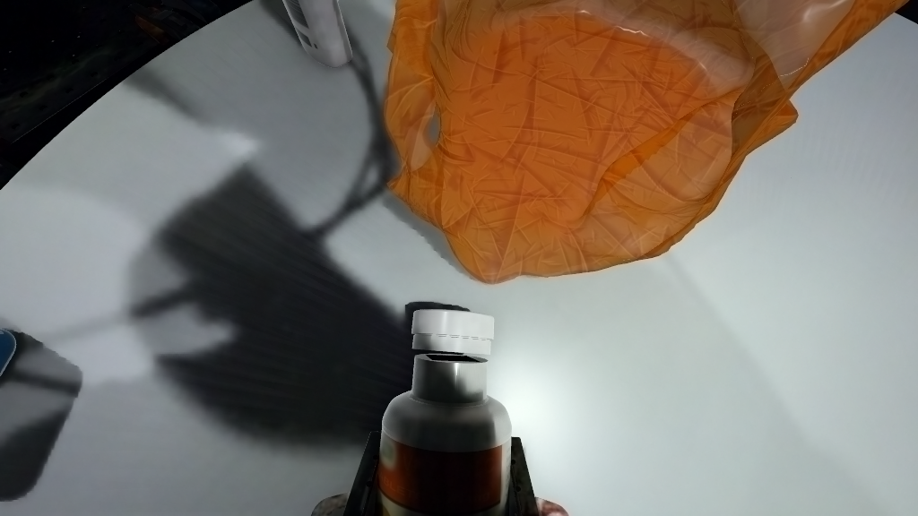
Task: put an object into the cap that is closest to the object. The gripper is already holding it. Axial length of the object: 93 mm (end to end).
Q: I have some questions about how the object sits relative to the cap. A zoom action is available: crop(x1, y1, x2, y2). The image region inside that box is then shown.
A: crop(310, 256, 570, 516)
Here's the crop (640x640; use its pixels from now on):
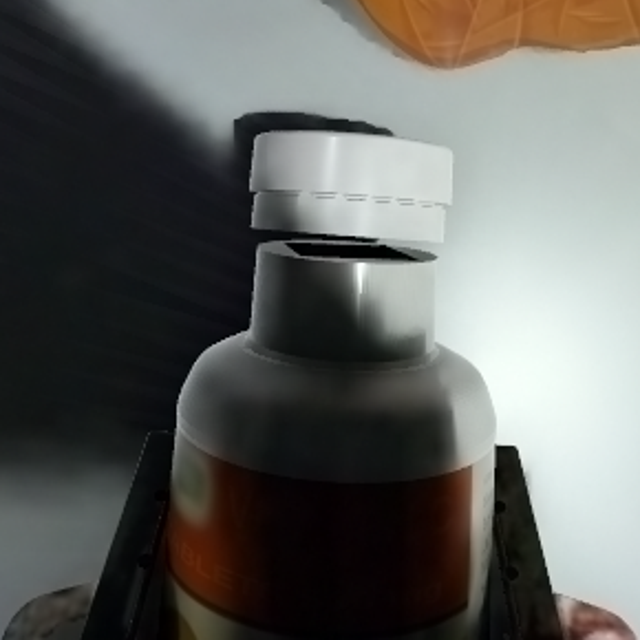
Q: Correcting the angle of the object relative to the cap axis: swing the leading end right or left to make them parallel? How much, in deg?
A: right, 1 deg
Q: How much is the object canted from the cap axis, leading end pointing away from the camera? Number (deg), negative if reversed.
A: -5
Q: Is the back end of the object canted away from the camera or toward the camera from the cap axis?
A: away
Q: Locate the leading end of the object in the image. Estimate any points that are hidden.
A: [347, 250]
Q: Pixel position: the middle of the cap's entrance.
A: [347, 234]
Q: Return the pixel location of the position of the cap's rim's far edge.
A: [347, 234]
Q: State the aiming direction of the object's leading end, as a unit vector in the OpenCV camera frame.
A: [0.06, -0.98, 0.20]
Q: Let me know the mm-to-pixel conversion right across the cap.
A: 5.2
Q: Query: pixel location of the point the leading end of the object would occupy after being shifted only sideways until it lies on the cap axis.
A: [346, 249]
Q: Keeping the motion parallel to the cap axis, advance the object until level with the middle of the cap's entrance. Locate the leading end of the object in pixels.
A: [348, 235]
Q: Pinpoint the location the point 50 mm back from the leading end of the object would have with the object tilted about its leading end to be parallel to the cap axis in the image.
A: [323, 570]
